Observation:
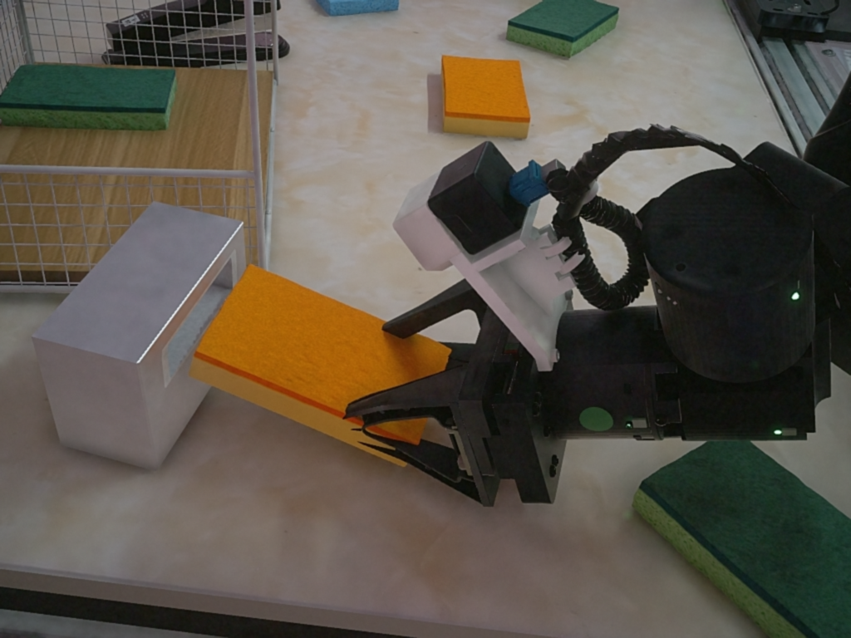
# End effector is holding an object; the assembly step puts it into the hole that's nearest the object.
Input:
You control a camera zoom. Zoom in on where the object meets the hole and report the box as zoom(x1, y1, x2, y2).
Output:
zoom(170, 170, 470, 470)
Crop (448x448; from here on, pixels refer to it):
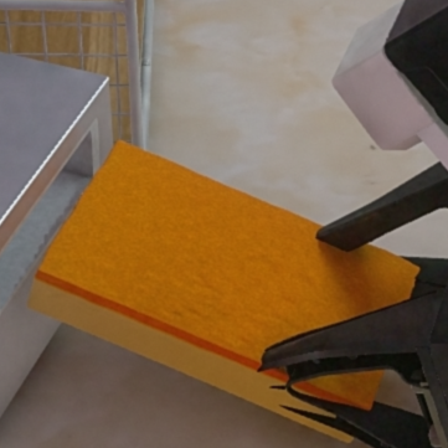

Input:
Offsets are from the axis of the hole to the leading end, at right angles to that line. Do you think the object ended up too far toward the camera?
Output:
No

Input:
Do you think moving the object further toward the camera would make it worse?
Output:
No

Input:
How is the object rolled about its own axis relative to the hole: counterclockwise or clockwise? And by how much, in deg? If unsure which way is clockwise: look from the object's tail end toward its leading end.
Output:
1 deg counterclockwise

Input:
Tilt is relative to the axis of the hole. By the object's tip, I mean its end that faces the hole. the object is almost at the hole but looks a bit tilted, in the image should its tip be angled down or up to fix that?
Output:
its tip should be angled down.

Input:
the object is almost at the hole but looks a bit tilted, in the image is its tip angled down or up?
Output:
its tip is angled up.

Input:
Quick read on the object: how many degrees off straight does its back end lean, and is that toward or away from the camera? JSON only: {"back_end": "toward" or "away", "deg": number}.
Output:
{"back_end": "away", "deg": 11}

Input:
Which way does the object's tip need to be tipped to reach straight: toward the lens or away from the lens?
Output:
Away from the lens, by 11°.

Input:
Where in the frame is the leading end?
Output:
[72, 219]

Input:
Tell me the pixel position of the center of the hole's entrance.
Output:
[47, 216]

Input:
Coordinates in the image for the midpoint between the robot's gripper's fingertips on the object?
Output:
[281, 314]

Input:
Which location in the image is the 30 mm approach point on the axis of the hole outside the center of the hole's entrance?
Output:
[133, 237]

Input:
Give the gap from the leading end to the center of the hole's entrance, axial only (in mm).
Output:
6.6

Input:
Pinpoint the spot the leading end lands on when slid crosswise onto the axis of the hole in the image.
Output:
[66, 220]

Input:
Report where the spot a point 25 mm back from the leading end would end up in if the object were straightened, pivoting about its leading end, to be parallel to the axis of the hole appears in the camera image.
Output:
[143, 236]

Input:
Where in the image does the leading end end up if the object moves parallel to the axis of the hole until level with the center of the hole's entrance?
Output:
[54, 214]
